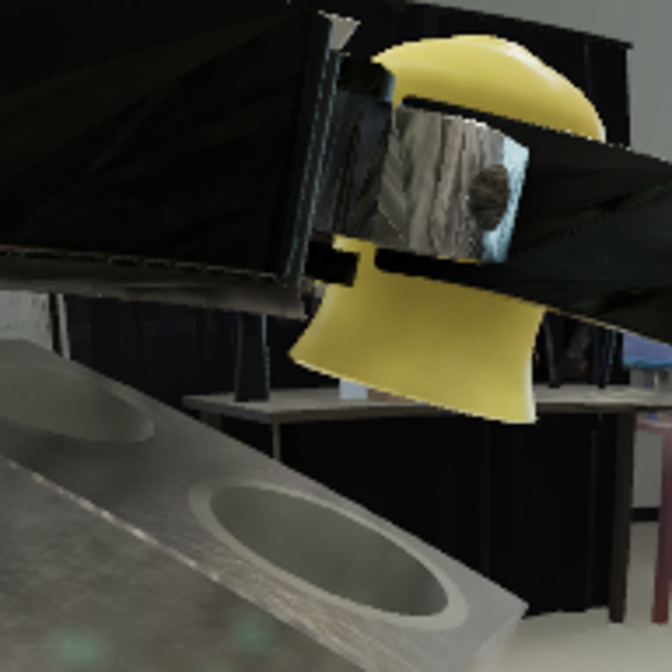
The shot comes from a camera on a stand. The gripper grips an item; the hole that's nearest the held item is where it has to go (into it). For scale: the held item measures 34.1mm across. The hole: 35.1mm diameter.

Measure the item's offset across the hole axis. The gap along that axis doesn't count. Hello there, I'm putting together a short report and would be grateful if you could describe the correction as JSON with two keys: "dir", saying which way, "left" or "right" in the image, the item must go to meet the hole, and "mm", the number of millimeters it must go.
{"dir": "left", "mm": 0.9}

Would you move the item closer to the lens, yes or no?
Yes

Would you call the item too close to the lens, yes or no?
No

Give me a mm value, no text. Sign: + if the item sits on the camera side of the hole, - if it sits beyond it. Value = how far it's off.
-6.4

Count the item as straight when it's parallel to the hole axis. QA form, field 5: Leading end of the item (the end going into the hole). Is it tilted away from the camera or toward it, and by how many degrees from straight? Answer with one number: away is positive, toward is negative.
-2°

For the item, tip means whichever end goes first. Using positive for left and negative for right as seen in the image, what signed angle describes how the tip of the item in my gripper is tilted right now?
-10°

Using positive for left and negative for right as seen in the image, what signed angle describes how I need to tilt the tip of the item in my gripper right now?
10°
